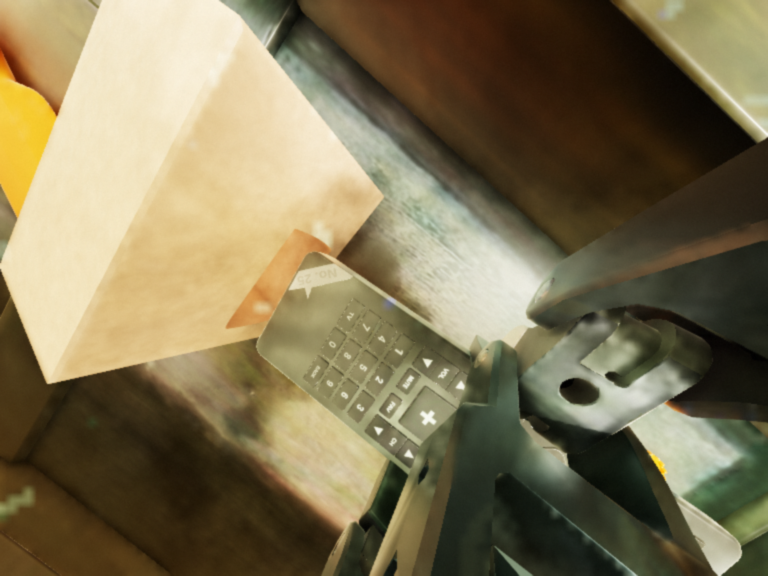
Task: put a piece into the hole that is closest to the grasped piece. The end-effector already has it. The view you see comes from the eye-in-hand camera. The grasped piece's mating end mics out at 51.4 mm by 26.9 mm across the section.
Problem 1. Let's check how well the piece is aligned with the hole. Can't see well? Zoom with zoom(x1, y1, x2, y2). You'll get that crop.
zoom(90, 120, 530, 560)
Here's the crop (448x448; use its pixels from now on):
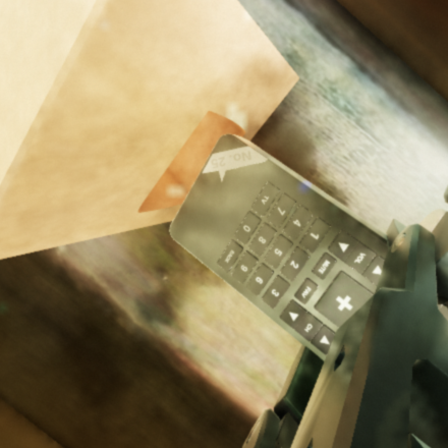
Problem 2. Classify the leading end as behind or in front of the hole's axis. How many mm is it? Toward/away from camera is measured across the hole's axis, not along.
5.1 mm behind
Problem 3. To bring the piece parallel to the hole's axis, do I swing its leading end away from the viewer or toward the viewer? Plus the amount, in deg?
1 degree away
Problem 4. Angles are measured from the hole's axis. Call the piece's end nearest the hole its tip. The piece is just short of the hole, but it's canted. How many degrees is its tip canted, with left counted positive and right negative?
+11°
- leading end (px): (211, 180)
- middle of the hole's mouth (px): (197, 166)
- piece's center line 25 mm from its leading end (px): (254, 212)
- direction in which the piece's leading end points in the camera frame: [-0.82, -0.55, 0.16]
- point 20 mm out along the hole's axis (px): (224, 198)
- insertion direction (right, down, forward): [-0.69, -0.68, 0.25]
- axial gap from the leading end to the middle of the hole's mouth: 7.0 mm
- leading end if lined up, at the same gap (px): (206, 177)
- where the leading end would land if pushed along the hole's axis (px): (202, 170)
